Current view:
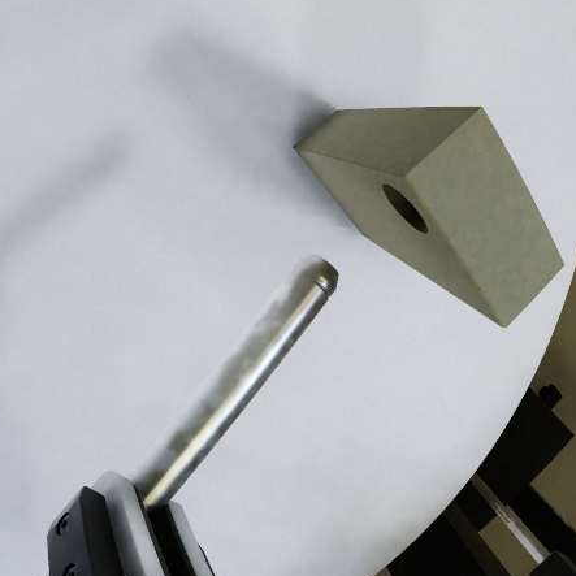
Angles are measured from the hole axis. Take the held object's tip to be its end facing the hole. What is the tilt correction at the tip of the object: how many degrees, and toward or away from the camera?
16° toward the camera

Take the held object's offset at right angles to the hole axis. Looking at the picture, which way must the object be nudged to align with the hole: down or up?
Down

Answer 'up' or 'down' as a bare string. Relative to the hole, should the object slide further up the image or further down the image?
down

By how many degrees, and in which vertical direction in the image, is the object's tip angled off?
12° up
